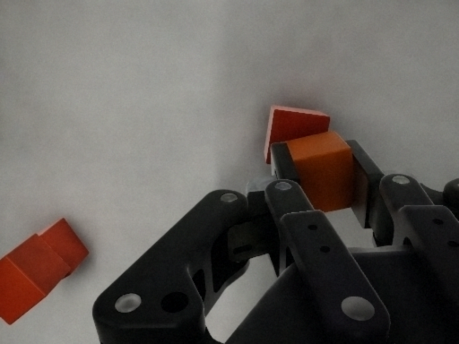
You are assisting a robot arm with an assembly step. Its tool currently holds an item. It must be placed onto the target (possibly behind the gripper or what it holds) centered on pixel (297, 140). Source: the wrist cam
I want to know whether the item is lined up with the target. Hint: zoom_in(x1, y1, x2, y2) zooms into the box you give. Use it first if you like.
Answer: zoom_in(240, 100, 430, 290)
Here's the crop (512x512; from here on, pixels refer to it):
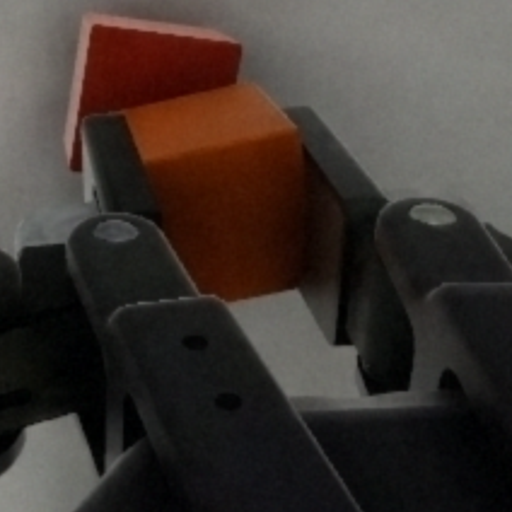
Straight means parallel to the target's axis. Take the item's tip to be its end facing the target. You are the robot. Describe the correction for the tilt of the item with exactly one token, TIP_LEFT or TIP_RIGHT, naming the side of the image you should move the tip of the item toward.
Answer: TIP_RIGHT
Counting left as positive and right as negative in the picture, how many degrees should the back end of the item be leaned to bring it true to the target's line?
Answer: 2.8°
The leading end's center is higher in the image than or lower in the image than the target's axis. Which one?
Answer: lower
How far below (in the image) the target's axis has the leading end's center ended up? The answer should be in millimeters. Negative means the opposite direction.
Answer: 9.2
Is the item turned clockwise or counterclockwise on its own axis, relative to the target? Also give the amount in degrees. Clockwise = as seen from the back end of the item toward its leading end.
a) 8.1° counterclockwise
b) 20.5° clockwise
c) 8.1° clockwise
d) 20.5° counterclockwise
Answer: d
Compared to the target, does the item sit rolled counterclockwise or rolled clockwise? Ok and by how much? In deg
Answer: counterclockwise, 20.5°
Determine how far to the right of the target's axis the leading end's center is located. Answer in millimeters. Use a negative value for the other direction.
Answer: 5.6
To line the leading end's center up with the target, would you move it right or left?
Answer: left
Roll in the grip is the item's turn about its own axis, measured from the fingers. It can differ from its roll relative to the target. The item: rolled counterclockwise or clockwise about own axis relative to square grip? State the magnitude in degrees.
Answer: counterclockwise, 10.6°
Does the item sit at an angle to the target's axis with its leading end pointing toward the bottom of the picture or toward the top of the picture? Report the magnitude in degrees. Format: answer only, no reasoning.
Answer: up, 7.2°
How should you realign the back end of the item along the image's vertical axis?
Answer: Tilt it up
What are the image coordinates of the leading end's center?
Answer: (188, 167)
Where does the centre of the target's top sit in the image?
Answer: (155, 109)
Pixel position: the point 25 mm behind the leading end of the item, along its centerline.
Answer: (222, 226)
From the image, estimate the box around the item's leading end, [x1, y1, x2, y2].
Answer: [99, 78, 274, 250]
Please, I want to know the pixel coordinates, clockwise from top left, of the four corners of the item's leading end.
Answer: (99, 113), (254, 78), (274, 218), (127, 250)
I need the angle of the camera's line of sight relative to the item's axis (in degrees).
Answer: 23.4°
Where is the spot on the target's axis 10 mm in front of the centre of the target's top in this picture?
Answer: (163, 120)
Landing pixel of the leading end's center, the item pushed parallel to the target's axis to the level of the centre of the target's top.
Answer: (185, 163)
